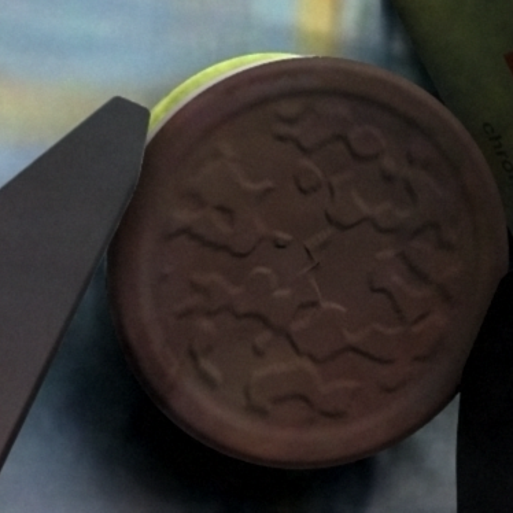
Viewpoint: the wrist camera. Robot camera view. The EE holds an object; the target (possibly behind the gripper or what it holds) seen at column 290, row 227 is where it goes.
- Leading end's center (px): [303, 252]
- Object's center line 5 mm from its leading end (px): [313, 262]
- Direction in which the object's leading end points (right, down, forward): [-0.19, -0.03, 0.98]
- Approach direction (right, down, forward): [-0.35, 0.19, 0.92]
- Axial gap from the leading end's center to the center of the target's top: 10.7 mm
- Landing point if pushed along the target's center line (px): [269, 253]
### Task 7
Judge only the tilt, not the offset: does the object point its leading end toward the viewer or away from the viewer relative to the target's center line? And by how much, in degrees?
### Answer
Away, 10°
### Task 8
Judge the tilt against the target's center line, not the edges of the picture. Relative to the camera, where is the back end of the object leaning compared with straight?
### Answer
Toward the camera
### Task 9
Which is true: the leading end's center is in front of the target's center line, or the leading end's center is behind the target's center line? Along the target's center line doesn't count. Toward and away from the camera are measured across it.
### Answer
In front
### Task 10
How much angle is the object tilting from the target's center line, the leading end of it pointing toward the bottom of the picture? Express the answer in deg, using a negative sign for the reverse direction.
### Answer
-12
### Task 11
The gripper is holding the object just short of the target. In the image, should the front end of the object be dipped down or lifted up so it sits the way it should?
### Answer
down
